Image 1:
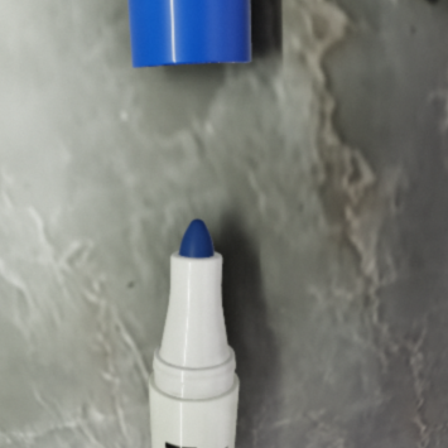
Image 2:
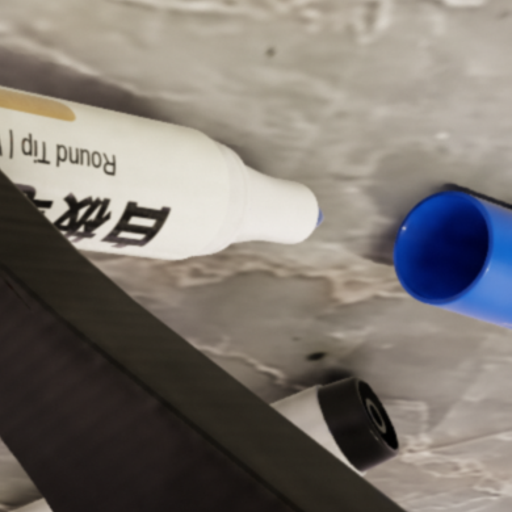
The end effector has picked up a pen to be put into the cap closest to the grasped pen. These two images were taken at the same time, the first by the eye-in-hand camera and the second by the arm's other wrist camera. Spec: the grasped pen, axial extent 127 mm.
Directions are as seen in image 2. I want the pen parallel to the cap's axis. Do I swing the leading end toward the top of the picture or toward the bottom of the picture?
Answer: Down
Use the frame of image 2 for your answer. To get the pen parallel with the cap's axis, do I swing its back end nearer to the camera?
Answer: No
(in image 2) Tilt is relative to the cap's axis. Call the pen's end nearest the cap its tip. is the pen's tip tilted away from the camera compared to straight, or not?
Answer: yes
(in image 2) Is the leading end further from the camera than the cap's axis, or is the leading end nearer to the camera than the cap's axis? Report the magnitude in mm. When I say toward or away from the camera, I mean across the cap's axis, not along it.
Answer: 2 mm nearer
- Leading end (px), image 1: [197, 218]
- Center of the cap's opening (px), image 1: [191, 63]
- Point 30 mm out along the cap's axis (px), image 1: [202, 276]
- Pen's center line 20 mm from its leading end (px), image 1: [194, 356]
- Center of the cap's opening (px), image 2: [440, 246]
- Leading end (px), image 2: [319, 217]
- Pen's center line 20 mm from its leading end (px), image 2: [200, 197]
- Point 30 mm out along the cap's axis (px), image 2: [246, 182]
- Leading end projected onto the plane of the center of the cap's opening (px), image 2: [447, 260]
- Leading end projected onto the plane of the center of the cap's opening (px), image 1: [190, 63]
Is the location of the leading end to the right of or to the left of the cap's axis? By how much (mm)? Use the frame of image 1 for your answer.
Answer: 0 mm
